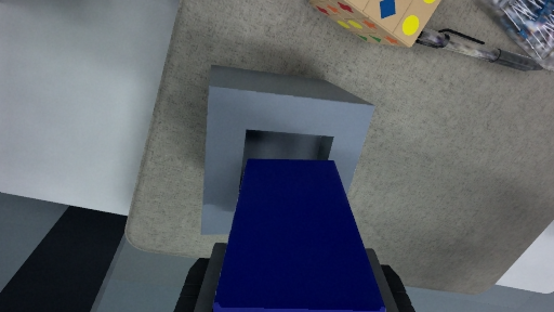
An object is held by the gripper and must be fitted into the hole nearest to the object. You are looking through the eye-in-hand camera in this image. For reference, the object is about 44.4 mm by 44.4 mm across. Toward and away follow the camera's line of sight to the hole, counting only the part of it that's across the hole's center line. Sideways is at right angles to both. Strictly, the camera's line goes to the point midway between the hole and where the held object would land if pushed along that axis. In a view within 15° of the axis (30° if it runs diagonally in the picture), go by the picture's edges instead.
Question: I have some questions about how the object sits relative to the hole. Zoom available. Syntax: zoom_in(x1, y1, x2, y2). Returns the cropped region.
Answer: zoom_in(180, 62, 430, 312)
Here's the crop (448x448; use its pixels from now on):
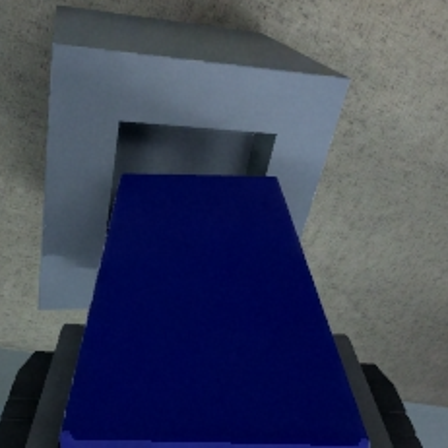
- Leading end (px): (196,237)
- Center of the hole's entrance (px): (187,199)
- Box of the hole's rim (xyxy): [101, 120, 277, 264]
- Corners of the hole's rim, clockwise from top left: (118,120), (277,133), (243,264), (101,263)
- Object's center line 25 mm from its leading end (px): (198,295)
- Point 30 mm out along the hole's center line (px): (212,255)
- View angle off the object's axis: 36.3°
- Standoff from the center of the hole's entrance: 12.2 mm
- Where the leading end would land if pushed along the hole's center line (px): (187,216)
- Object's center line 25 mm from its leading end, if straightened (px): (219,291)
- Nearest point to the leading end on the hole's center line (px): (196,219)
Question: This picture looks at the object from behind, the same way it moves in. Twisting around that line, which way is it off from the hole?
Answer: Counterclockwise.
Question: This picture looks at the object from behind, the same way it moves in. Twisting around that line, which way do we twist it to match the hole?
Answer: Clockwise.
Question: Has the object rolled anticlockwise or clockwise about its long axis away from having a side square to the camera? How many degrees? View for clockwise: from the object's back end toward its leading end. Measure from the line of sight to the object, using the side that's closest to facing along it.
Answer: 3.9° clockwise
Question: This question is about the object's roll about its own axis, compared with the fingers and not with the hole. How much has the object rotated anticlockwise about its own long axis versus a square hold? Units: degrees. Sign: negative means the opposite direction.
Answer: 0.8
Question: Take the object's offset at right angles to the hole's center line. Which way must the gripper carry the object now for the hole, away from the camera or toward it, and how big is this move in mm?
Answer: Toward the camera, 5.9 mm.
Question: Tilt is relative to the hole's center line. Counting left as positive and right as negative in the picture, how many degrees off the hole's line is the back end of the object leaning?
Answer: 12.4°
